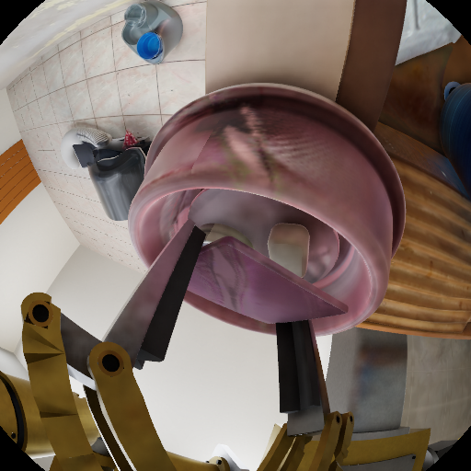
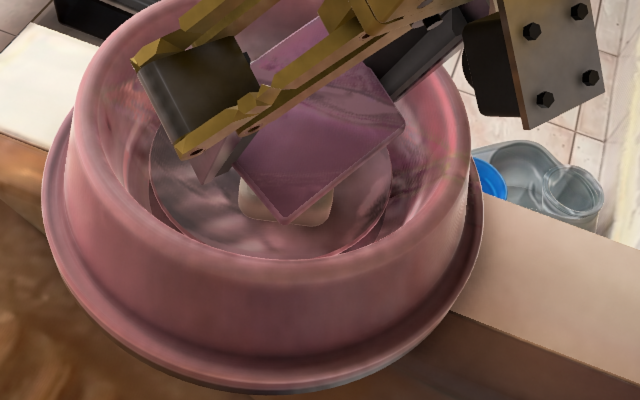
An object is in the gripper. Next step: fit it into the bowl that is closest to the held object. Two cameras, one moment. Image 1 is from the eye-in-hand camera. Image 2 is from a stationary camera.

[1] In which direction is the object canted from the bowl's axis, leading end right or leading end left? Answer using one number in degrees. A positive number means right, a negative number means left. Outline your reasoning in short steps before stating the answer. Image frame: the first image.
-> Leading end at [247, 286]
10 mm back along its center line: [241, 301]
If it were straight, that would be at [241, 301]
The difference has a component of 0.0 px left
At about 1.86 px/mm, that's 0.0 / 1.86 = 0.0 mm
Its rear end leans asin(0.0 / 10) = 0° that way
Answer: 0
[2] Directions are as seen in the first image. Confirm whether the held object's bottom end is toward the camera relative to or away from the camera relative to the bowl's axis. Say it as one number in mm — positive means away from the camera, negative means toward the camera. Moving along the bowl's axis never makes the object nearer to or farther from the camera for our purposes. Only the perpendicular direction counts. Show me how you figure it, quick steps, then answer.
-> The first image: leading end at [247, 286], bowl at [242, 291]
The second image: leading end at [305, 116], bowl at [278, 104]
Let g be the gap along the axis, d the offset away from the first image's camera, and s the offset to the right in the first image
s ≈ 1.6 mm
In the first image it looks -3.8 mm out along the axis: 0.91 g + 0.42 d = -3.8
In the second image it looks 11.6 mm across the axis (right is positive): -0.94 d - 0.35 s = 11.6
Solving: g = 1.8 mm, d = -12.9 mm
Answer: -12.9
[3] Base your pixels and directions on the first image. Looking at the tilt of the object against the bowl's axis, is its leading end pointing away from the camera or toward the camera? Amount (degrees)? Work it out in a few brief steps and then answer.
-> If it were straight, the object would be seen about 63° from end-on
It's seen about 63° from end-on
Its rear end leans 63 - 63 = 0°
Answer: 0 degrees
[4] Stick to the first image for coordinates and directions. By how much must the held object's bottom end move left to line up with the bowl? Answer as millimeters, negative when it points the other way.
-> 1.6
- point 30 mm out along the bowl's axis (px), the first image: [226, 336]
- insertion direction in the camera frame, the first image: [0.31, -0.72, 0.63]
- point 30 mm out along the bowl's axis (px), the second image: [284, 52]
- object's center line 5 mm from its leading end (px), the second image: [306, 107]
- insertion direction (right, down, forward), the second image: [-0.13, 0.56, 0.82]
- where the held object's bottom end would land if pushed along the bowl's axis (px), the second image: [304, 119]
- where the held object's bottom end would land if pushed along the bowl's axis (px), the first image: [248, 283]
